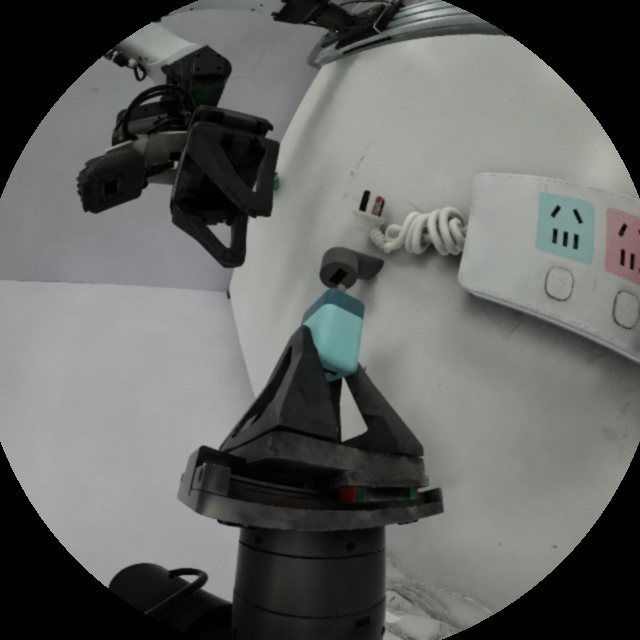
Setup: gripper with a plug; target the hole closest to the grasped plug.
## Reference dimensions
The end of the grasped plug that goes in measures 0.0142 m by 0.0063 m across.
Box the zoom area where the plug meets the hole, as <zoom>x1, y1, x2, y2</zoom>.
<zoom>290, 230, 420, 360</zoom>
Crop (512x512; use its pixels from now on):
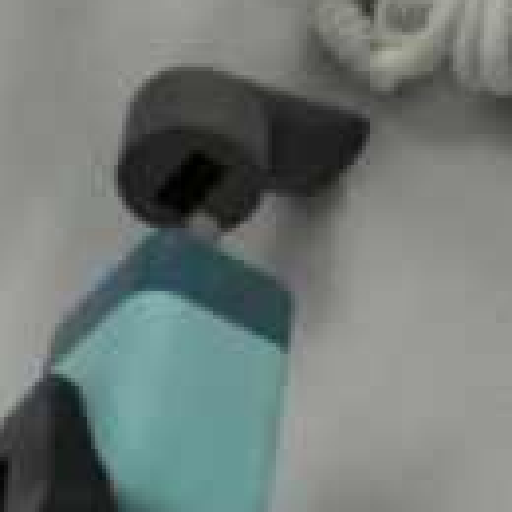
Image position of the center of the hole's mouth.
[190, 184]
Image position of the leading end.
[186, 235]
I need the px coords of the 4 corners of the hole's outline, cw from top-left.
[196, 150], [230, 170], [184, 217], [151, 198]
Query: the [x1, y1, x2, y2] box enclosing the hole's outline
[151, 150, 230, 217]
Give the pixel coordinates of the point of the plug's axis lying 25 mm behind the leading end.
[160, 354]
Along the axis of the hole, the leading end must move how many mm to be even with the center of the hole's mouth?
25.0 mm
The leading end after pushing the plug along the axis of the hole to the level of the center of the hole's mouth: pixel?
[194, 146]
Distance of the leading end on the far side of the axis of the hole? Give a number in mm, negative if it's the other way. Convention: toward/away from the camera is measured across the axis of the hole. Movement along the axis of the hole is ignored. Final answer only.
-9.8
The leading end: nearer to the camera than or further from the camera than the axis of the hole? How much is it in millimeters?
9.8 mm nearer
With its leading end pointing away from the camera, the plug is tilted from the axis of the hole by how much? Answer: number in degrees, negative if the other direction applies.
-6
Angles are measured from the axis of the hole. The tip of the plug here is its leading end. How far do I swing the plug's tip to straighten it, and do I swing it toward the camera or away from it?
6°, away from the camera
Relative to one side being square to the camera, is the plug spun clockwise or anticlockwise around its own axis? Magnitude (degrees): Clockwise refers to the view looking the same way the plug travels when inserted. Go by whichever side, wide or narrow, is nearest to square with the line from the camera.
24° clockwise
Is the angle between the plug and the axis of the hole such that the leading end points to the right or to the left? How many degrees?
5° right
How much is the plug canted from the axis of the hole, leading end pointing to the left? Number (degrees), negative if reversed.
-5
